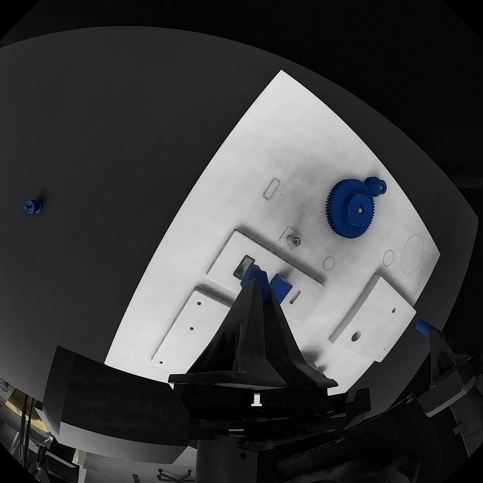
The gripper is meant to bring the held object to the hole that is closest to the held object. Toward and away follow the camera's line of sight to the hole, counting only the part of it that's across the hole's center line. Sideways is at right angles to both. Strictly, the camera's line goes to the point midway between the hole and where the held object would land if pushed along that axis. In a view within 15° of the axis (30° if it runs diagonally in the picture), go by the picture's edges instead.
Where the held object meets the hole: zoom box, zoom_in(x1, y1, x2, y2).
zoom_in(190, 210, 290, 310)
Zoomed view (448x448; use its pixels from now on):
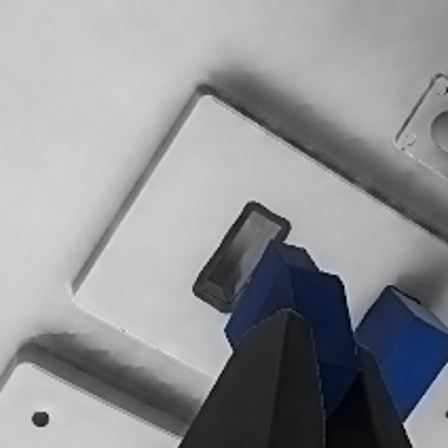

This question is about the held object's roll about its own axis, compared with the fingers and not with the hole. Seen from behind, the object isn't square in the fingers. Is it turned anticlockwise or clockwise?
anticlockwise

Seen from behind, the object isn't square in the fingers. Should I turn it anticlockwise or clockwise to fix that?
clockwise

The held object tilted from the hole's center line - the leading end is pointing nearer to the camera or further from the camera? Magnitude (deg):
Nearer, 13°

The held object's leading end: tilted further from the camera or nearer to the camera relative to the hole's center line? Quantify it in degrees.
Nearer, 13°

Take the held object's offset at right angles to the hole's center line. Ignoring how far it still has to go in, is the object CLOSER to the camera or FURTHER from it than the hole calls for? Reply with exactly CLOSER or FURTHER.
CLOSER

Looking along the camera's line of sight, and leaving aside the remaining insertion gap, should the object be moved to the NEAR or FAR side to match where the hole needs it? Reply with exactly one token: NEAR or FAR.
FAR

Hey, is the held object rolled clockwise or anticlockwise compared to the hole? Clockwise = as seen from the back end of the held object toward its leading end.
Anticlockwise

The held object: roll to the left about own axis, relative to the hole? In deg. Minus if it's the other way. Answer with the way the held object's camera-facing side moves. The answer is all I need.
11

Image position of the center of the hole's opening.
[241, 258]

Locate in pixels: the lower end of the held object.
[264, 290]

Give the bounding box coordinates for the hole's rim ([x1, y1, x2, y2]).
[199, 209, 283, 306]

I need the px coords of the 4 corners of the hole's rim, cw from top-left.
[252, 209], [283, 227], [230, 306], [199, 289]

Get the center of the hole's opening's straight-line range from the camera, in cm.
19.5 cm

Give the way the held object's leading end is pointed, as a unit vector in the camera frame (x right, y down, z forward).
[-0.26, -0.41, 0.87]

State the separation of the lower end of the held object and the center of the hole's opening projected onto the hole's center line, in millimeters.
35.1 mm

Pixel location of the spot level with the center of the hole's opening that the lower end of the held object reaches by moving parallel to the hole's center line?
[226, 226]
